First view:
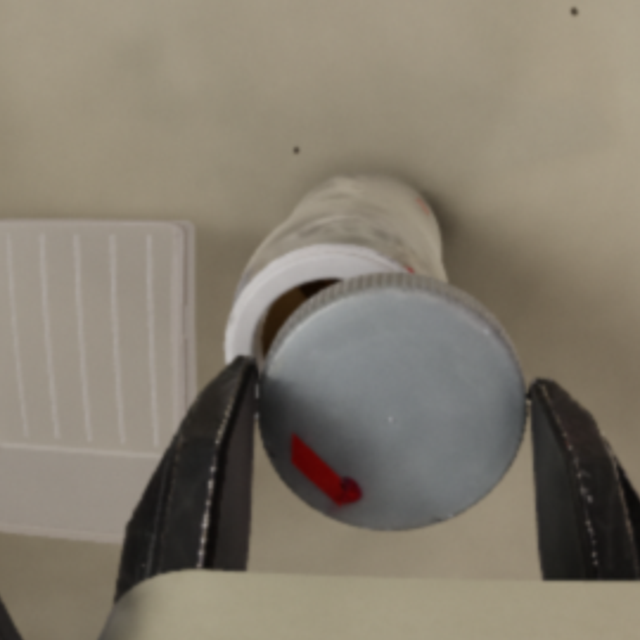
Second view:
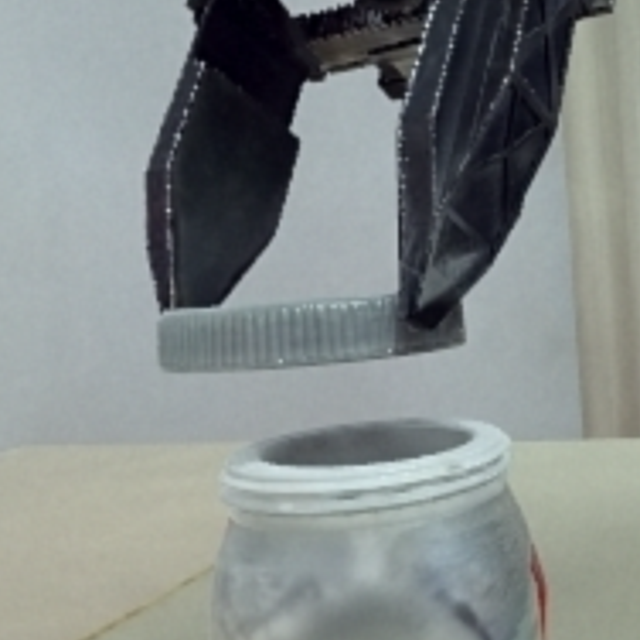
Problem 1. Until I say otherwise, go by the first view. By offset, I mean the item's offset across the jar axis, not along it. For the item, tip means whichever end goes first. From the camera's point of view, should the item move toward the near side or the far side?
Toward the near side.
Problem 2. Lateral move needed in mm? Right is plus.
-13.3 mm
